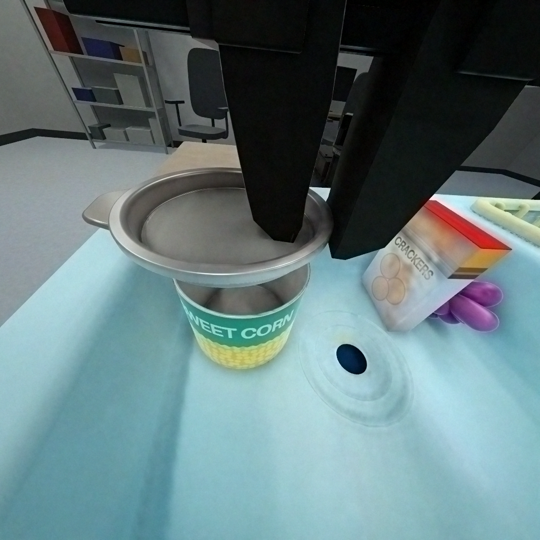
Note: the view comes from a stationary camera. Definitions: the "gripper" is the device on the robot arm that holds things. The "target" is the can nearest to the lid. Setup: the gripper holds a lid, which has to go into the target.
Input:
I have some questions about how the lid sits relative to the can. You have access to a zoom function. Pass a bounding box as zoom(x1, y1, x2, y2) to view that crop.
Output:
zoom(40, 100, 370, 430)
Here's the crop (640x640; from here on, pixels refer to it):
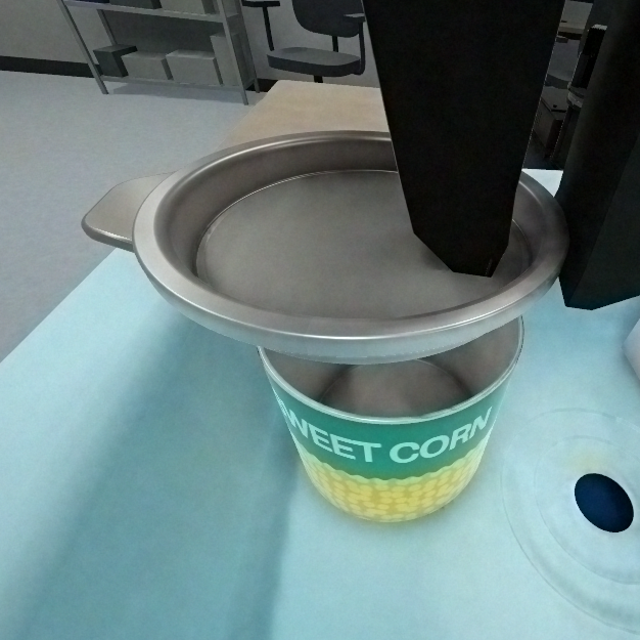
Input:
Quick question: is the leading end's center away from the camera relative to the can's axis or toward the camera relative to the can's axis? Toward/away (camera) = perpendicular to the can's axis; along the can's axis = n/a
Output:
toward
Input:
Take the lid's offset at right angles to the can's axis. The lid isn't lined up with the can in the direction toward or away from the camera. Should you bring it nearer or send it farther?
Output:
Farther
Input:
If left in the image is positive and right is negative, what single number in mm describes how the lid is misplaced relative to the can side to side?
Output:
+4.0 mm
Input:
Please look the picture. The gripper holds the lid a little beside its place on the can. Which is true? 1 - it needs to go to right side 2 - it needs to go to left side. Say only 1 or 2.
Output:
1
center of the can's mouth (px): (396, 307)
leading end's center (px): (375, 243)
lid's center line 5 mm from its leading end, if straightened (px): (373, 217)
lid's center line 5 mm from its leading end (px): (373, 217)
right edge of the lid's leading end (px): (524, 245)
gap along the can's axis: 21.2 mm
